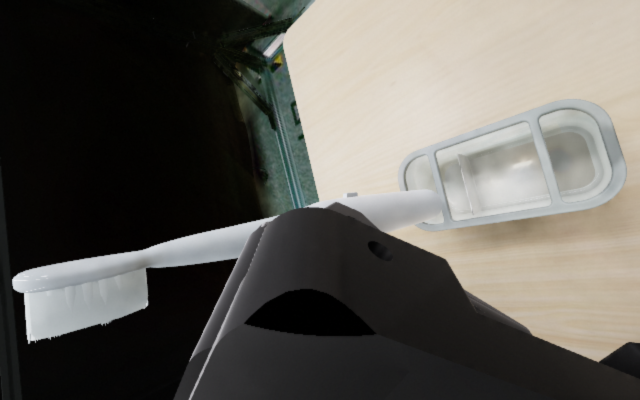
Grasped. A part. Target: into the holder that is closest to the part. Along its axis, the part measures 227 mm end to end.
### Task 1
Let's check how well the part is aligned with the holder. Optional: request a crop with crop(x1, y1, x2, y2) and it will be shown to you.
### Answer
crop(310, 120, 490, 300)
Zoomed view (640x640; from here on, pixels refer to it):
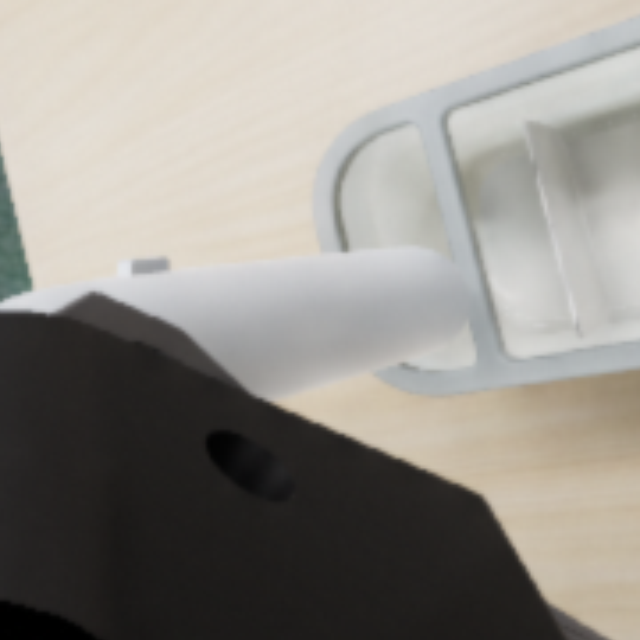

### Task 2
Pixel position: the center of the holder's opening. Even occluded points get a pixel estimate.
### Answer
(394, 254)

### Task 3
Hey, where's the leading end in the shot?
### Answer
(417, 300)

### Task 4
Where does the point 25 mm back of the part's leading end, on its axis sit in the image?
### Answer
(372, 308)

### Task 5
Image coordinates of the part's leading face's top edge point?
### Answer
(408, 247)

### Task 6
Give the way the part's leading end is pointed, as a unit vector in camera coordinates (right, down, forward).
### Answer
[0.67, -0.06, 0.74]

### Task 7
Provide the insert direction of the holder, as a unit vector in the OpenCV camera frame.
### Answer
[0.67, -0.07, 0.74]

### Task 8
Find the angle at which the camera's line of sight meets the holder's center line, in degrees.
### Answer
22

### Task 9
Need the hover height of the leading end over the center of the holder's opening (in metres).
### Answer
0.0316

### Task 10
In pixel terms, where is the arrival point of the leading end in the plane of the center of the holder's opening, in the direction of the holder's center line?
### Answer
(465, 289)

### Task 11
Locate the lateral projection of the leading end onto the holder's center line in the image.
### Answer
(341, 260)

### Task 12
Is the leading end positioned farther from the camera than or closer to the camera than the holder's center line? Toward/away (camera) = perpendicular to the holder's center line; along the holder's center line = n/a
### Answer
Closer

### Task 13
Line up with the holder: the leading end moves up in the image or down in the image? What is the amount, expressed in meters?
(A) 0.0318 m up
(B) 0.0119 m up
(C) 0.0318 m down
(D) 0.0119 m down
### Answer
B

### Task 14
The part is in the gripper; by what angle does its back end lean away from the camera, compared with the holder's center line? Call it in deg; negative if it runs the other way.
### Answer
0

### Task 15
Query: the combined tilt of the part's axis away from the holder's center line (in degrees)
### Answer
1
